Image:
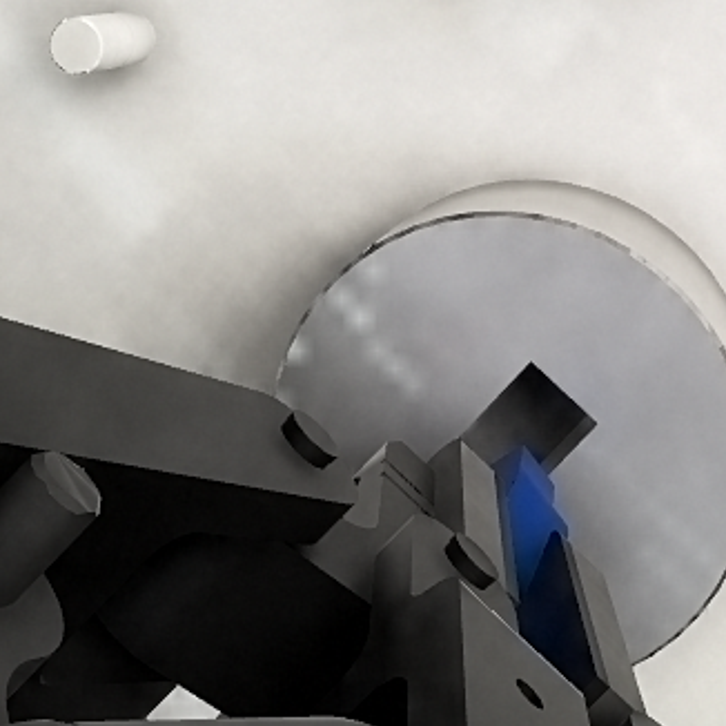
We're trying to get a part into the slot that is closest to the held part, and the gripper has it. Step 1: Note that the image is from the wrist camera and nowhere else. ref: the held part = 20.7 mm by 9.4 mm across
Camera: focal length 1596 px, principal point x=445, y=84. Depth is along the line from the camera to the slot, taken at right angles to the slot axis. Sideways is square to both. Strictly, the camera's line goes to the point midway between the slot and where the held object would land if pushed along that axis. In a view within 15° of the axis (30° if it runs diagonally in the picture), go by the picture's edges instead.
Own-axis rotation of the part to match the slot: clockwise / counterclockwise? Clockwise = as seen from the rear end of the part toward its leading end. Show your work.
Across its leading end, its midline runs from x=462, y=483 to x=494, y=524
Matched to the slot, that would run from x=458, y=486 to x=498, y=521
So it's rolled about 13° clockwise
Answer: counterclockwise

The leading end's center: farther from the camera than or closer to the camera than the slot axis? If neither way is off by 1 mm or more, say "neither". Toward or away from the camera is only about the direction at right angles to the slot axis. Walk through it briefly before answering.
Leading end at x=478, y=503, slot at x=503, y=455
Gap along the axis ≈ 4.9 mm
Pushed straight in, it lands at x=485, y=490
Its miss has a component of 39.2 px farther from the camera
Scale that way ≈ 7.77 px/mm
Offset = 39.2 / 7.77 = 5.0 mm
Answer: farther

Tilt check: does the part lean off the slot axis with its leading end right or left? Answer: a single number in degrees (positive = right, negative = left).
-7

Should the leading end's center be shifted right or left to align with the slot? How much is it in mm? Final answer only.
right, 0.2 mm

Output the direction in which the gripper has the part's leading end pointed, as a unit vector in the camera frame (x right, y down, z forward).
[0.10, -0.20, 0.97]

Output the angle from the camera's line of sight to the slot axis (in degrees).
20°

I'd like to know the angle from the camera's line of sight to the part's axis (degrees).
27°
